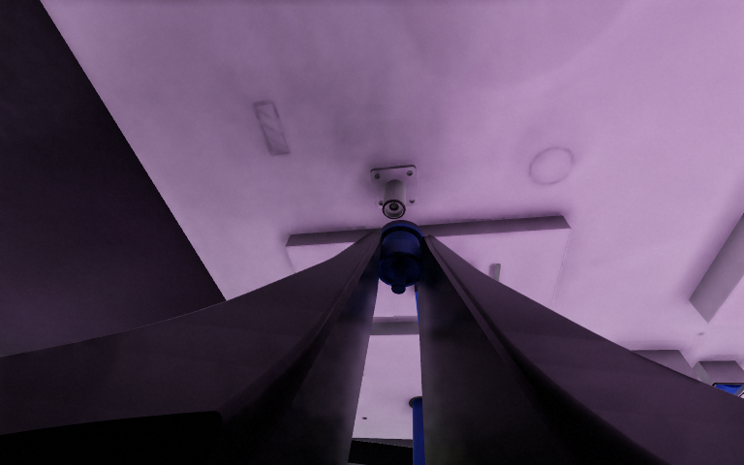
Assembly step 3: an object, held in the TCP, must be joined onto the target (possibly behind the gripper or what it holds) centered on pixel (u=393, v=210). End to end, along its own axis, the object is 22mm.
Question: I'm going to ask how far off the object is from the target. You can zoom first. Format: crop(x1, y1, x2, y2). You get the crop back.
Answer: crop(340, 130, 510, 300)
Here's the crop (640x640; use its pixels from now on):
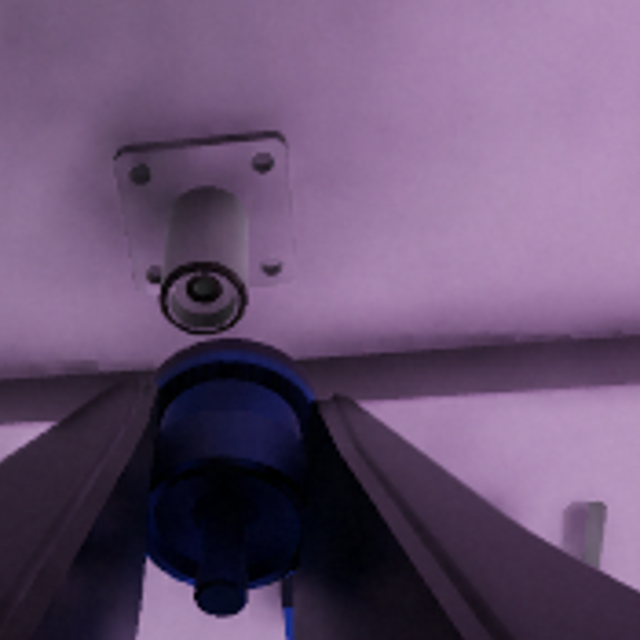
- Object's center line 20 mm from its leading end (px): [221, 579]
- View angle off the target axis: 34°
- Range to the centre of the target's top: 11.9 cm
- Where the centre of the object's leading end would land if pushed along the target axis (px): [233, 288]
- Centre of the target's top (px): [203, 302]
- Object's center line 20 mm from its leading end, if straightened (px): [227, 584]
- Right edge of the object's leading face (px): [320, 411]
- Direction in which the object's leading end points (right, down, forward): [0.10, -0.59, 0.80]
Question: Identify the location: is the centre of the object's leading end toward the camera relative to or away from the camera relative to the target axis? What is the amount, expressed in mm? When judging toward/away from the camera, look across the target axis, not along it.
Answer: Toward, 2 mm
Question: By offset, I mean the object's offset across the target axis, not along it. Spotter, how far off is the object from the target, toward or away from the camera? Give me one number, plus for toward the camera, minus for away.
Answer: +2 mm
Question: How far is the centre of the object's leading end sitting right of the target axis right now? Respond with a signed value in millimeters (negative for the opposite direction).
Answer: 3
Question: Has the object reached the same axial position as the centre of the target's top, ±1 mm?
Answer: No
